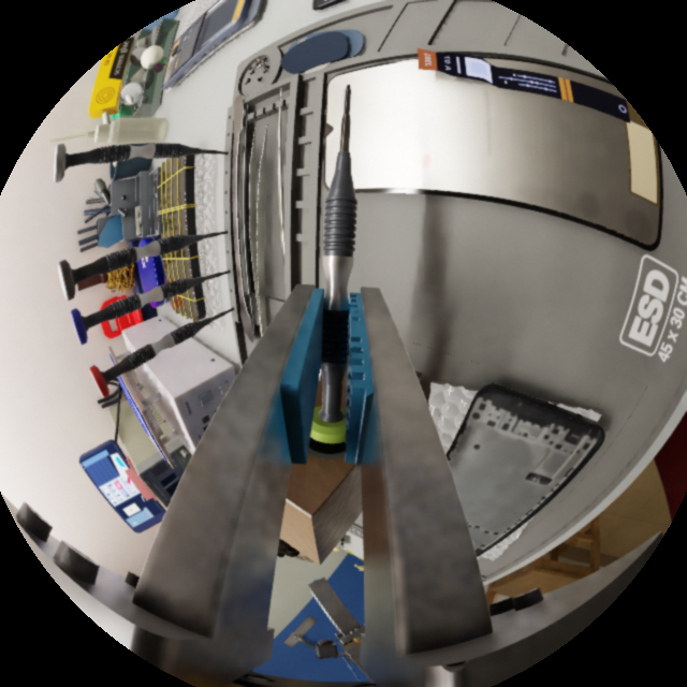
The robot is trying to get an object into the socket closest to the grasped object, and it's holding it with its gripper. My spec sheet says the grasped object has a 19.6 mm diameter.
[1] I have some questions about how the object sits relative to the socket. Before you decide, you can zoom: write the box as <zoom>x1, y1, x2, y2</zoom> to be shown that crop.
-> <zoom>180, 210, 440, 470</zoom>
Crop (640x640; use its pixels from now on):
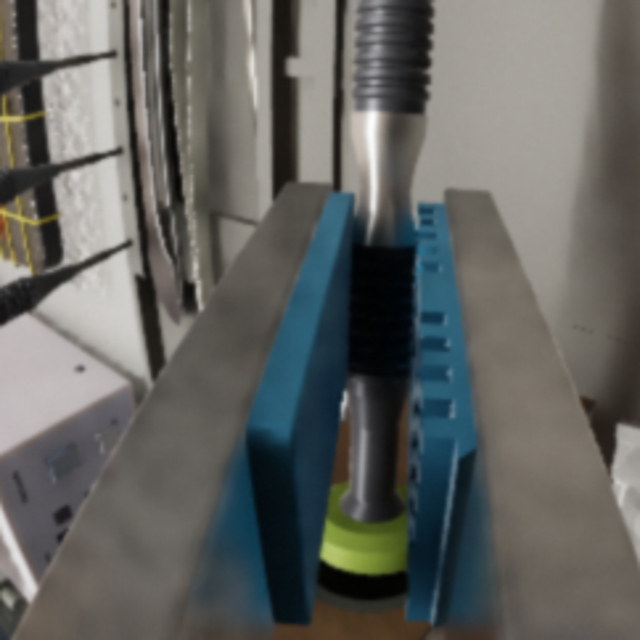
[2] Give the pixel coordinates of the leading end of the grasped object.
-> (371,537)
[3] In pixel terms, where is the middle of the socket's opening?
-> (368,547)
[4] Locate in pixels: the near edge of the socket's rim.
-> (368,600)
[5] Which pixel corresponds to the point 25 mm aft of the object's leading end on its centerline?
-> (377,379)
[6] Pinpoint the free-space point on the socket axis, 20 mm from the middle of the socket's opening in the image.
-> (368,442)
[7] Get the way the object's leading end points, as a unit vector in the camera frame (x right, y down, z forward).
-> [-0.05, 0.96, 0.28]
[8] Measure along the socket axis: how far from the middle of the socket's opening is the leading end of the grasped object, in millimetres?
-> 1.9 mm
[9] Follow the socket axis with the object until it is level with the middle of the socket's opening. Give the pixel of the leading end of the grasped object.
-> (371,545)
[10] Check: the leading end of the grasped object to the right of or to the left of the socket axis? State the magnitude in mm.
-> 0.4 mm right
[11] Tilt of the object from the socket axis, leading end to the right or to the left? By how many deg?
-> 2° left
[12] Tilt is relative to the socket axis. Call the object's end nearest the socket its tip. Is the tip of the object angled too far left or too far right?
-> Too far left
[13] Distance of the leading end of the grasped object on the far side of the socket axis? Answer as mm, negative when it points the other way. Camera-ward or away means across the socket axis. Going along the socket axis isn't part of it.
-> 0.3
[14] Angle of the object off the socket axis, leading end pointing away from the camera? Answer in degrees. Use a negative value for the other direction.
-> -11
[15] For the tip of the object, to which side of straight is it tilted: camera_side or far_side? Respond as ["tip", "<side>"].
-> ["tip", "camera_side"]
